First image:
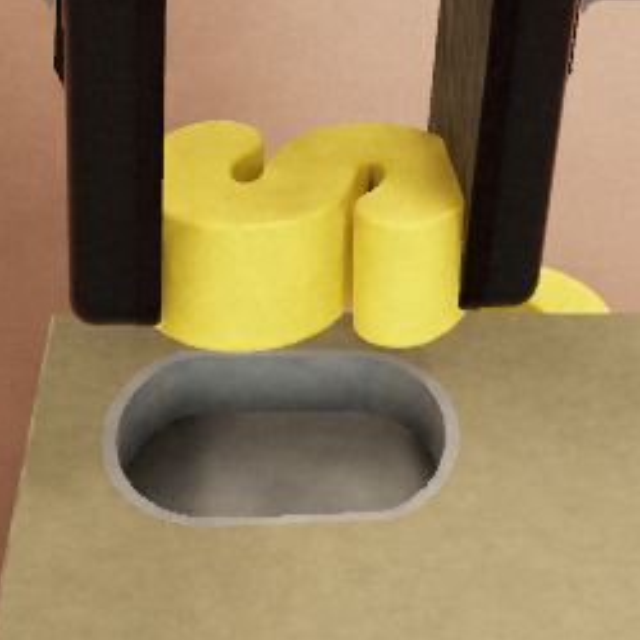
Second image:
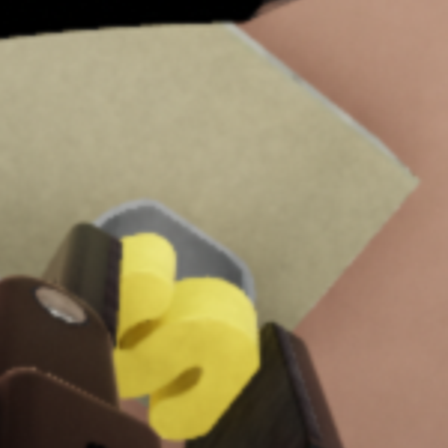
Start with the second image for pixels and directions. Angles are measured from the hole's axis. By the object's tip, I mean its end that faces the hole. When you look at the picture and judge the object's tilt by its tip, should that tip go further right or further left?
The tip should go further left.

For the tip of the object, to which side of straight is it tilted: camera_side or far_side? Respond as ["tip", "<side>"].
["tip", "camera_side"]

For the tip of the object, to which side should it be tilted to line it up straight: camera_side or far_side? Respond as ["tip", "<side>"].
["tip", "far_side"]

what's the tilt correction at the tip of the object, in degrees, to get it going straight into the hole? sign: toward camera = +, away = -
-7°

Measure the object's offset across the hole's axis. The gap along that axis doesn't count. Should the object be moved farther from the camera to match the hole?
Yes

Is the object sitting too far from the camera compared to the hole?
No
